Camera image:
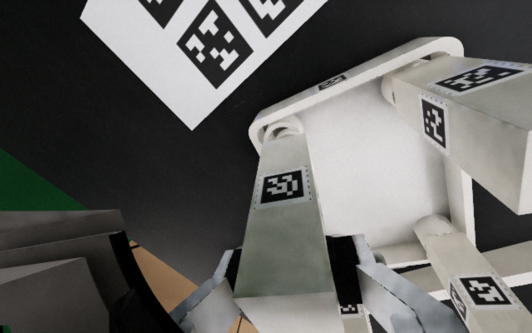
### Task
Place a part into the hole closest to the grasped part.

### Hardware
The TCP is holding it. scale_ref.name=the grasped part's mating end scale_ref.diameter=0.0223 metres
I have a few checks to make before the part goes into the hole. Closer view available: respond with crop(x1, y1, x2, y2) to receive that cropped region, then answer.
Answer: crop(240, 90, 340, 190)
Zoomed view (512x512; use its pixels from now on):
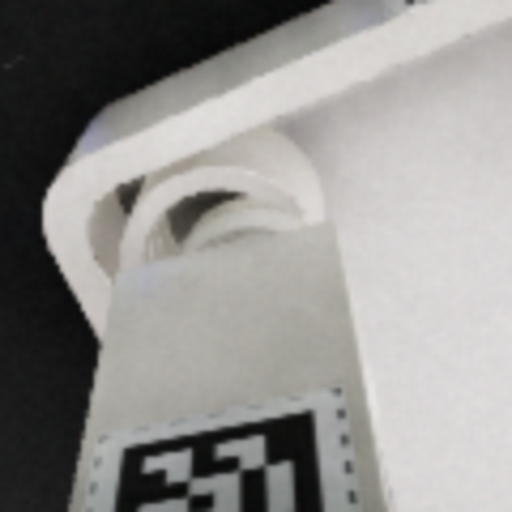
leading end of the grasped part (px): (248, 254)
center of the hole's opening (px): (219, 262)
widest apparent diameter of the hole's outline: 150 px
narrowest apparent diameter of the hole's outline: 138 px
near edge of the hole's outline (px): (232, 190)
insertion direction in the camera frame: [0.16, -0.51, 0.85]
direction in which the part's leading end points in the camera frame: [0.08, -0.56, 0.82]
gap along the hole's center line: 1.4 mm
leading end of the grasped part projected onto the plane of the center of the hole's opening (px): (248, 250)
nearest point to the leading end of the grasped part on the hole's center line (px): (218, 265)
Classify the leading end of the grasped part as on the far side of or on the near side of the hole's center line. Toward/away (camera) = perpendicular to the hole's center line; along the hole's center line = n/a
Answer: near side
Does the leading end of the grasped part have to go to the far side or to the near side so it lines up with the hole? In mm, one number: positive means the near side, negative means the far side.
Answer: -2.9
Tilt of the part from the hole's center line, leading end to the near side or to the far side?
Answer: near side
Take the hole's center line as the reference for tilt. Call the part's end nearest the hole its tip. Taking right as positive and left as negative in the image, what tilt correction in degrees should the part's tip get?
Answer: 5°
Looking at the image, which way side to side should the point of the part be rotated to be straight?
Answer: Right
